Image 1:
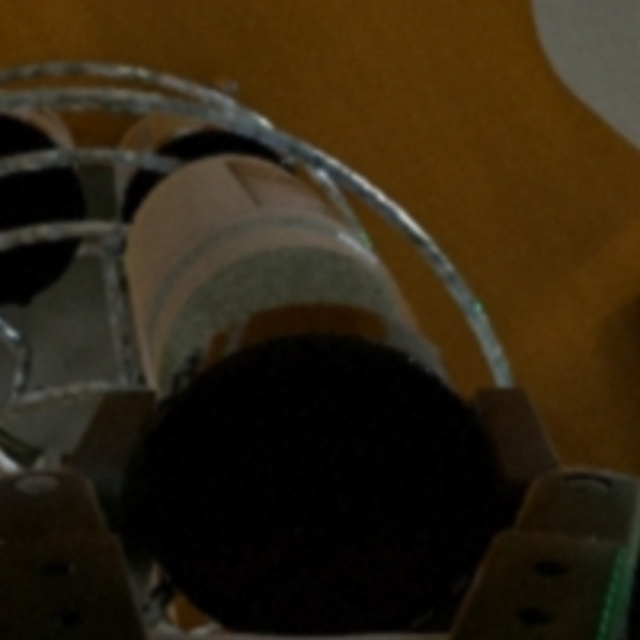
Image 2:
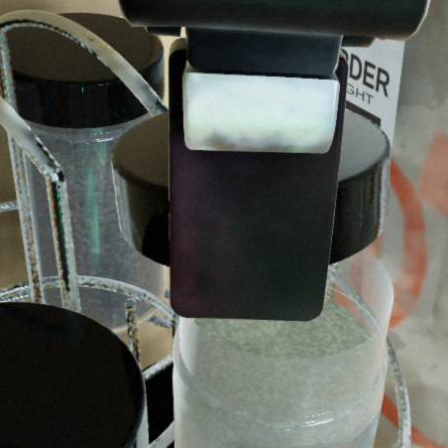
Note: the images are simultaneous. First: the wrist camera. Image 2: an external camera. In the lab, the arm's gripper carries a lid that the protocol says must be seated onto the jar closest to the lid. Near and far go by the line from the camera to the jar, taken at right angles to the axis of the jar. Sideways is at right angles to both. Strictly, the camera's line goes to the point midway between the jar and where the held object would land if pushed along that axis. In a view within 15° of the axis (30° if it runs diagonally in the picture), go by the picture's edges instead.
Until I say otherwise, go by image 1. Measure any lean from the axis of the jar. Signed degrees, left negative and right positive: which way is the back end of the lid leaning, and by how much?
-10°
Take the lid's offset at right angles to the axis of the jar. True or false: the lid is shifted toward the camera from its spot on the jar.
False
